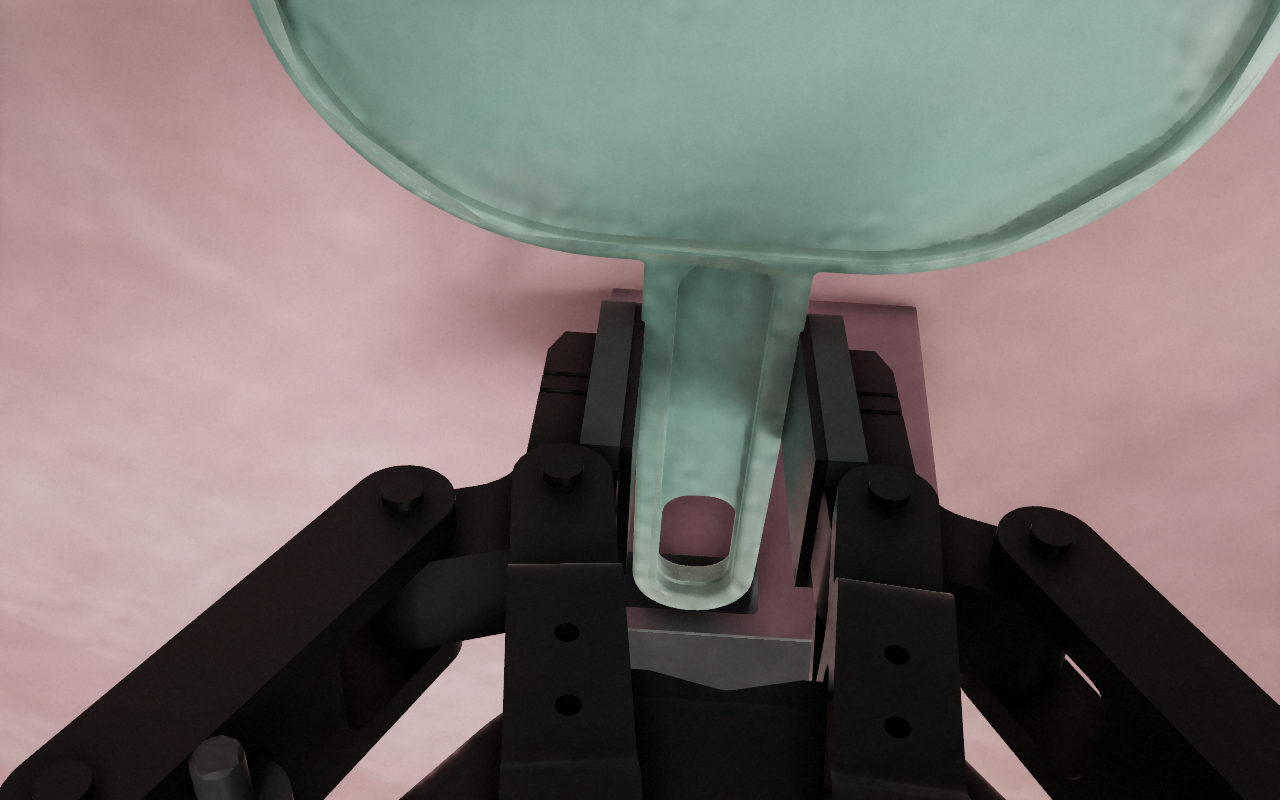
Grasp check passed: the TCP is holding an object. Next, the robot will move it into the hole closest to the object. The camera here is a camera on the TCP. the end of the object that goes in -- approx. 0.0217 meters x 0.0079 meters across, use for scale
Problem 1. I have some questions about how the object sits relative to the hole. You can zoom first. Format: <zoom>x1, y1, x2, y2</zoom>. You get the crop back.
<zoom>440, 250, 910, 720</zoom>
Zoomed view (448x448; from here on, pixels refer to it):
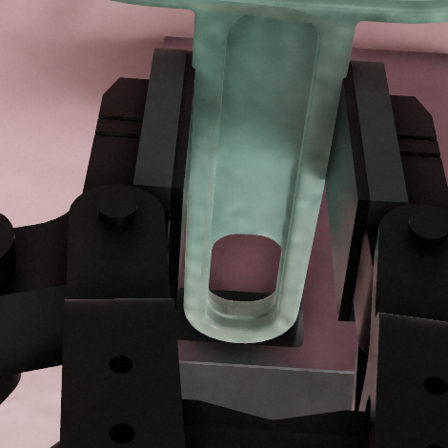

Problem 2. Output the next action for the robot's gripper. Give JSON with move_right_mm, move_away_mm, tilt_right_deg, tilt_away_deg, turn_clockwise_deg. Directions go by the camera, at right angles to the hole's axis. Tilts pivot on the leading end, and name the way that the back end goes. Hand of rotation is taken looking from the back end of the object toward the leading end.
{"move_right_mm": -0.2, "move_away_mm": 4.7, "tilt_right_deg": 0, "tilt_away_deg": -7, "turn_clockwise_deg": 0}

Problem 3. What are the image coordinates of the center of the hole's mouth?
[237, 317]

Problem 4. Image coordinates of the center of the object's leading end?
[237, 329]

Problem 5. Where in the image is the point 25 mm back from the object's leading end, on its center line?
[247, 243]

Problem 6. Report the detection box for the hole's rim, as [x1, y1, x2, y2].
[170, 287, 303, 347]

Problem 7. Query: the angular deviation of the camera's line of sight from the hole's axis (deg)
31

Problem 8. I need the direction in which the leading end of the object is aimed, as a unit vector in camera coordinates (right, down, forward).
[-0.04, 0.72, 0.70]

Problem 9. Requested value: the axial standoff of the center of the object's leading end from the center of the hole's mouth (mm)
3

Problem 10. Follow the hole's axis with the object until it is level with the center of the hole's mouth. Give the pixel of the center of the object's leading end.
[236, 338]
